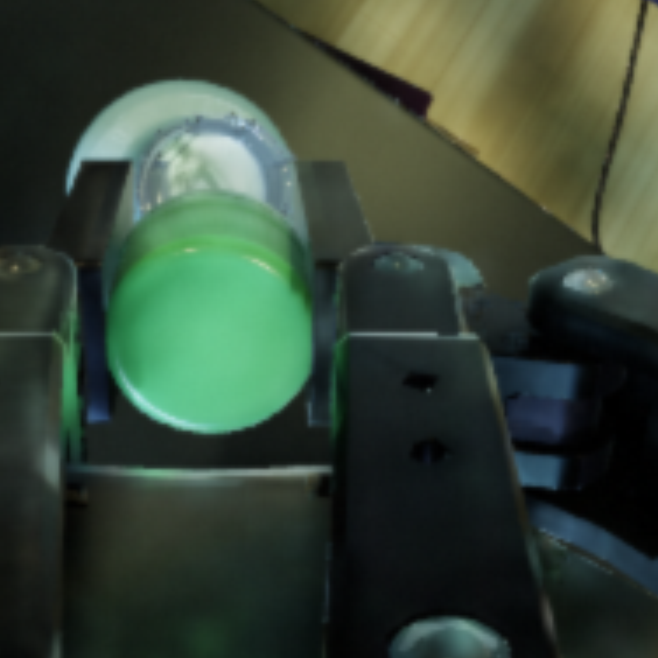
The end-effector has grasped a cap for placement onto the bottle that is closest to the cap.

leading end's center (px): [212, 280]
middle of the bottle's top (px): [229, 187]
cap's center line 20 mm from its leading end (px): [210, 341]
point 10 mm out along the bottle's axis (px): [240, 186]
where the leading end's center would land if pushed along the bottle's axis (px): [205, 277]

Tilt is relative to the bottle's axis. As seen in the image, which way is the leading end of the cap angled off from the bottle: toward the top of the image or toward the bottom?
top

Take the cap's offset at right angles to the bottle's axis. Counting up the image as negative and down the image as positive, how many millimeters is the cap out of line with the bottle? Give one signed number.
+12.4 mm

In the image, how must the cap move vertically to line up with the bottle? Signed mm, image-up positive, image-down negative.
+12.4 mm

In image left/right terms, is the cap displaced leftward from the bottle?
Yes

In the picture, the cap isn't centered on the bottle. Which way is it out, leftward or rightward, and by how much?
Leftward, 3.3 mm
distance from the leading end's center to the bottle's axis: 1.29 cm
